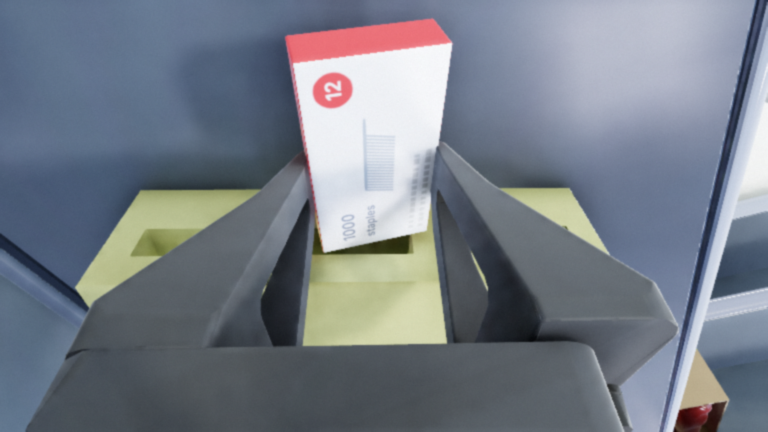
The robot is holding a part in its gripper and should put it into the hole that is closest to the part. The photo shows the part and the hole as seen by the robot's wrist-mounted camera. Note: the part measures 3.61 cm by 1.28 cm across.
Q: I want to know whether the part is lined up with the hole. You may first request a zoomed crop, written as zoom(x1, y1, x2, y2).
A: zoom(240, 0, 660, 420)
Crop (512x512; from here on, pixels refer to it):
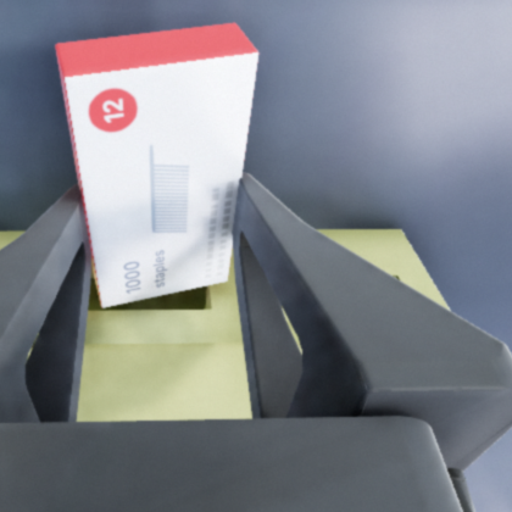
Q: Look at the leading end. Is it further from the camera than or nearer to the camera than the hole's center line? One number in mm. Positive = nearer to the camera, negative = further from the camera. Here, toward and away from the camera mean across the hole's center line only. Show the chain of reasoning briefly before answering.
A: Leading end at (160, 277), hole at (145, 293)
Gap along the axis ≈ 3.6 mm
Pushed straight in, it lands at (160, 287)
Its miss has a component of 5.5 px further from the camera
Scale that way ≈ 2.4 px/mm
Offset = 5.5 / 2.4 = 2.3 mm
Final answer: -2.3
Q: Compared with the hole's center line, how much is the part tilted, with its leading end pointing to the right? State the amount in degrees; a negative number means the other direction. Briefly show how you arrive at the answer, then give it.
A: Leading end at (160, 277)
50 mm back along its center line: (157, 127)
If it were straight, that would be at (160, 110)
The difference has a component of 2.9 px to the left
At about 4.63 px/mm, that's 2.9 / 4.63 = 0.6 mm
Its back end leans asin(0.6 / 50) = 1° that way, so its leading end points to the right
Final answer: 1
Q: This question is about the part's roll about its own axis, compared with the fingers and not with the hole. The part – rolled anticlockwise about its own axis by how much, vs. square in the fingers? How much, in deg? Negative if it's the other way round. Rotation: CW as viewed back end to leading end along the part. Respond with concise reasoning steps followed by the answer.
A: Across its leading end, its midline runs from (97, 291) to (220, 265)
Square in the fingers, that would run from (96, 278) to (223, 277)
So it's rolled about 14° anticlockwise
Final answer: 14
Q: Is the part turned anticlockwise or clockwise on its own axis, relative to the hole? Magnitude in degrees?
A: anticlockwise, 14°
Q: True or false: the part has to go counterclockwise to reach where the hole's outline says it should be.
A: False.
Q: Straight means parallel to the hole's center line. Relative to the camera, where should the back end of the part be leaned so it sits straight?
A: Away from the camera
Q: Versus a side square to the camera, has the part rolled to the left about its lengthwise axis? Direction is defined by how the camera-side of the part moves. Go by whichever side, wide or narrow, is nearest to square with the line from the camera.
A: no
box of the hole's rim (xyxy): [77, 276, 211, 310]
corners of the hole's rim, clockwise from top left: (83, 277), (208, 276), (211, 309), (77, 310)
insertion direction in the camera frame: [-0.02, 0.76, 0.65]
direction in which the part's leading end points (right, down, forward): [-0.01, 0.66, 0.75]
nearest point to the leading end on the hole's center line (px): (145, 283)
